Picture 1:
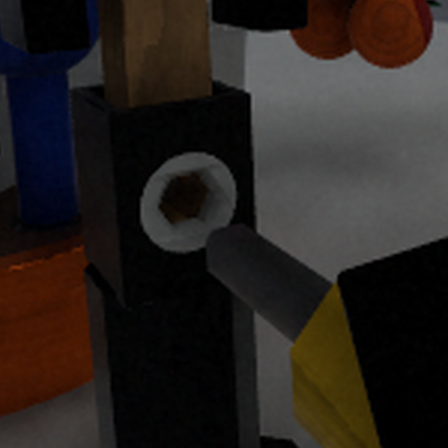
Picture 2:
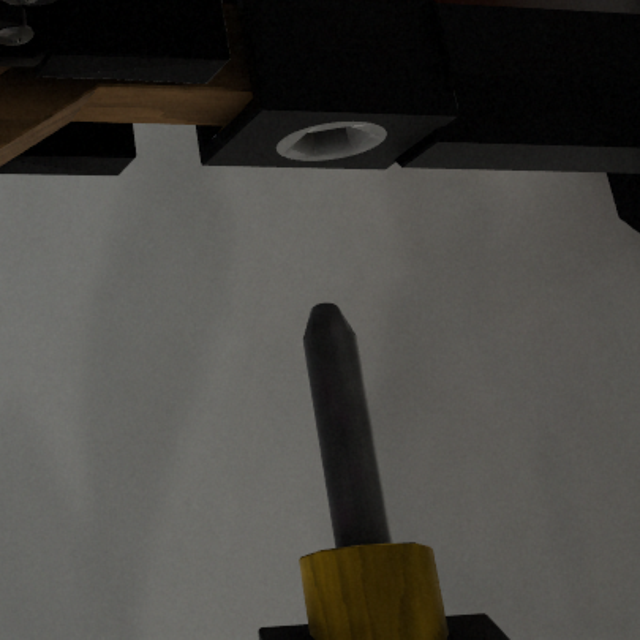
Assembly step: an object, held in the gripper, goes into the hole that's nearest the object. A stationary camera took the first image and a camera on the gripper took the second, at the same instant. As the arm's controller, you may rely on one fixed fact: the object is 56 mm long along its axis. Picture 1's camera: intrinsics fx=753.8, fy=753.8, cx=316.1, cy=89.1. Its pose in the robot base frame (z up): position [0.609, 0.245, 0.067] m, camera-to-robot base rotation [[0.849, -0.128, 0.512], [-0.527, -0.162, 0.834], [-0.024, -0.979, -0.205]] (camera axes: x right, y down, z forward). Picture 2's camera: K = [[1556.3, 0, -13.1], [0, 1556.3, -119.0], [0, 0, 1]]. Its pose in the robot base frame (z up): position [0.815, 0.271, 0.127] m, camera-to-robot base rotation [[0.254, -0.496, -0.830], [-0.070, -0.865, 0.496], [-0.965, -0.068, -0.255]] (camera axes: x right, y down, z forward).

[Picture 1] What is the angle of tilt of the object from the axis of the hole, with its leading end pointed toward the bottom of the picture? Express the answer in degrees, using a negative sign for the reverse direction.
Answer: 1

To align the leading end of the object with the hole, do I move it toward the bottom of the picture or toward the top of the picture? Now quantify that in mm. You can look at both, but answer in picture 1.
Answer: 2 mm down

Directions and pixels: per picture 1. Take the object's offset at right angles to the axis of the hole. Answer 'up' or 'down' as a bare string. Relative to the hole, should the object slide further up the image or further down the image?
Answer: down
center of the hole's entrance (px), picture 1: [190, 202]
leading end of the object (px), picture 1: [217, 240]
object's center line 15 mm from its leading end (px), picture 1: [284, 290]
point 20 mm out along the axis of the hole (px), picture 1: [258, 253]
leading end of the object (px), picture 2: [324, 305]
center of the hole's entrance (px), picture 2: [331, 141]
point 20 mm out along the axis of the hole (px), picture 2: [360, 298]
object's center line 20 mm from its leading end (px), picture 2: [352, 476]
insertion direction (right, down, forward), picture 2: [-0.07, -0.87, 0.50]
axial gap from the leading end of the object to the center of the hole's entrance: 20 mm
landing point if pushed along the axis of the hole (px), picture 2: [297, 154]
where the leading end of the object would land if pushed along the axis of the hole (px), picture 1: [155, 191]

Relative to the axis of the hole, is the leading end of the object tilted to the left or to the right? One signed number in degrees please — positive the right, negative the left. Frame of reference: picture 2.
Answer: 1
